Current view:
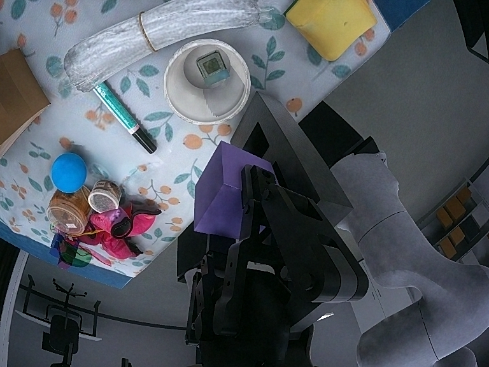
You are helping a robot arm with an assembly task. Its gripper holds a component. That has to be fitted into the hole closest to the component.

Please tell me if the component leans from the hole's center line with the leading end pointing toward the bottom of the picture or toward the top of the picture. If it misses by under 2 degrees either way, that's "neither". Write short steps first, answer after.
Leading end at x=262, y=201
50 mm back along its center line: x=206, y=184
If it were straight, that would be at x=205, y=189
The difference has a component of 4.4 px toward the top of the picture
At about 1.34 px/mm, that's 4.4 / 1.34 = 3.3 mm
Its back end leans asin(3.3 / 50) = 4° that way, so its leading end points toward the bottom of the picture
Answer: Down
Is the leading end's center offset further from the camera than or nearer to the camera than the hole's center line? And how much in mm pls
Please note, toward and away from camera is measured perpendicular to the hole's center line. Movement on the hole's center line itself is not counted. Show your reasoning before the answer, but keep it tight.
Leading end at x=262, y=201, hole at x=267, y=203
Gap along the axis ≈ 5.1 mm
Pushed straight in, it lands at x=267, y=202
Its miss has a component of 0.2 px further from the camera
Scale that way ≈ 0.61 px/mm
Offset = 0.2 / 0.61 = 0.3 mm
Answer: Further, 0.3 mm
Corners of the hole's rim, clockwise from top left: x=276, y=160, x=295, y=206, x=258, y=246, x=248, y=201
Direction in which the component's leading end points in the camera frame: [0.86, 0.28, 0.41]
